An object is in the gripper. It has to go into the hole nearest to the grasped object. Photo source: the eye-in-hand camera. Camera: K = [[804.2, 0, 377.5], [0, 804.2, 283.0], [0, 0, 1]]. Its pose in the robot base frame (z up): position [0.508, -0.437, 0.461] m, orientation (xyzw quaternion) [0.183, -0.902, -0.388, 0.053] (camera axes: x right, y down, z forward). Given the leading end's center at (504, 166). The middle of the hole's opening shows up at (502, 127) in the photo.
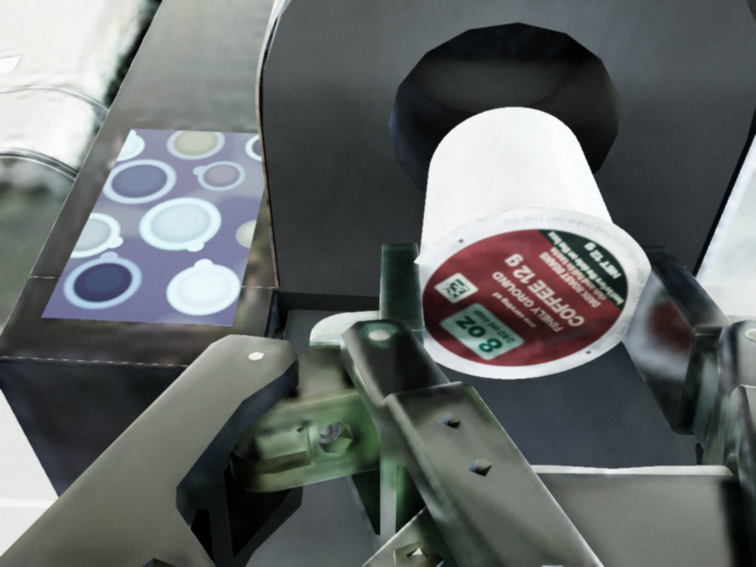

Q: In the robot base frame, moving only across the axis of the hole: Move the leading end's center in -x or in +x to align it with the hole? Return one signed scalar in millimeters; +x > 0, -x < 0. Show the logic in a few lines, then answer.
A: Move right ≈ 0.6 mm, along [-0.84, -0.54, 0.00]
Move away from the camera ≈ -4.2 mm, along [-0.54, 0.84, 0.00]
x: 0.6 × -0.84 + -4.2 × -0.54 = 1.8 mm
Final answer: 1.8
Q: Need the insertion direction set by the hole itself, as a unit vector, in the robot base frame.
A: [0.00, 0.00, -1.00]
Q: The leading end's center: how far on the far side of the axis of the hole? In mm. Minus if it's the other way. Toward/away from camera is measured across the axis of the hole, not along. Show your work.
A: Leading end at (504, 166), hole at (502, 127)
Gap along the axis ≈ 9.8 mm
Pushed straight in, it lands at (501, 141)
Its miss has a component of 13.9 px away from the camera
Scale that way ≈ 3.32 px/mm
Offset = 13.9 / 3.32 = 4.2 mm
Final answer: 4.2
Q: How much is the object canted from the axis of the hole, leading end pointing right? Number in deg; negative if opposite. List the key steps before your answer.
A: Leading end at (504, 166)
30 mm back along its center line: (516, 252)
If it were straight, that would be at (512, 252)
The difference has a component of 3.4 px right
At about 4.72 px/mm, that's 3.4 / 4.72 = 0.7 mm
Its rear end leans asin(0.7 / 30) = 1° that way, so its leading end points left
Final answer: -1
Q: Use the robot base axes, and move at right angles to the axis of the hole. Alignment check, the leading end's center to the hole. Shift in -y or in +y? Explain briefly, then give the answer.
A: Move right ≈ 0.6 mm, along [-0.84, -0.54, 0.00]
Move away from the camera ≈ -4.2 mm, along [-0.54, 0.84, 0.00]
y: 0.6 × -0.54 + -4.2 × 0.84 = -3.9 mm
Final answer: -y
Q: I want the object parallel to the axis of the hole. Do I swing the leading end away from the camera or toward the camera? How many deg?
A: 0°
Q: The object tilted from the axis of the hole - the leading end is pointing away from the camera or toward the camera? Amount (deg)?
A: 0°
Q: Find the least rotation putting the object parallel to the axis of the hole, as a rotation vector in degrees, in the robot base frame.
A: [0, 1, 0]
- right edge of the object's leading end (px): (579, 155)
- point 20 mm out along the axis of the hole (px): (508, 179)
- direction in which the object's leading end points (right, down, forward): [0.02, -0.72, 0.69]
